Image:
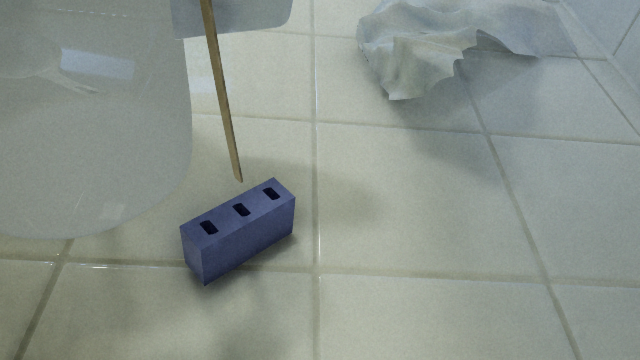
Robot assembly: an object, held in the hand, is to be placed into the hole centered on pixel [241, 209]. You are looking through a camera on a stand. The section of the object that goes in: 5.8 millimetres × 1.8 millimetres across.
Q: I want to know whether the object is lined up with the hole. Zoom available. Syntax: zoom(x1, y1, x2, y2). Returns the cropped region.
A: zoom(180, 120, 300, 240)
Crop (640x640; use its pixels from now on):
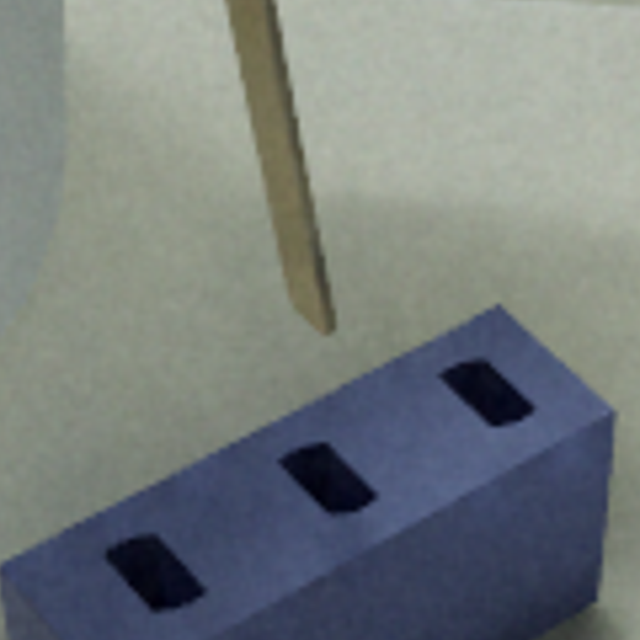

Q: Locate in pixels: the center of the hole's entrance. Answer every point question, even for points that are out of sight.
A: [328, 478]

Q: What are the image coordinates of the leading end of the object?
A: [313, 318]

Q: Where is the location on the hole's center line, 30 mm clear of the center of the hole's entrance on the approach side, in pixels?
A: [323, 205]

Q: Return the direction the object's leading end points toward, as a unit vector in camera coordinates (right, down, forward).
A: [-0.03, 0.66, 0.75]

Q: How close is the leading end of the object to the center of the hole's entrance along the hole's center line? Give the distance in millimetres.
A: 12 mm

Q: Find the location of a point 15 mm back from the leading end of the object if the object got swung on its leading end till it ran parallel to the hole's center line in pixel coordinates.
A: [310, 177]

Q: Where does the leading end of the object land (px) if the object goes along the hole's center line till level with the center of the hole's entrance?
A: [316, 422]

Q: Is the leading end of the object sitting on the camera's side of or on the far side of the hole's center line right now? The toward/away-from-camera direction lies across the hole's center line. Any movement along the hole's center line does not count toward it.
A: Far side

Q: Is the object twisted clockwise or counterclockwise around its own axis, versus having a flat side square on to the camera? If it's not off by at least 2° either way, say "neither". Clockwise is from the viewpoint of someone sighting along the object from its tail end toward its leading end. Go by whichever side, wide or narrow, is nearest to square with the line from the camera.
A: Counterclockwise

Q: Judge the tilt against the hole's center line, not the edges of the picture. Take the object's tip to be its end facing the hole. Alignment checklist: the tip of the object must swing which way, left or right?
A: left

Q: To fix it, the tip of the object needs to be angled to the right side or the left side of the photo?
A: It needs to be angled to the left side.

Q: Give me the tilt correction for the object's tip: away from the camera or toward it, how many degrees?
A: Toward the camera, 4°
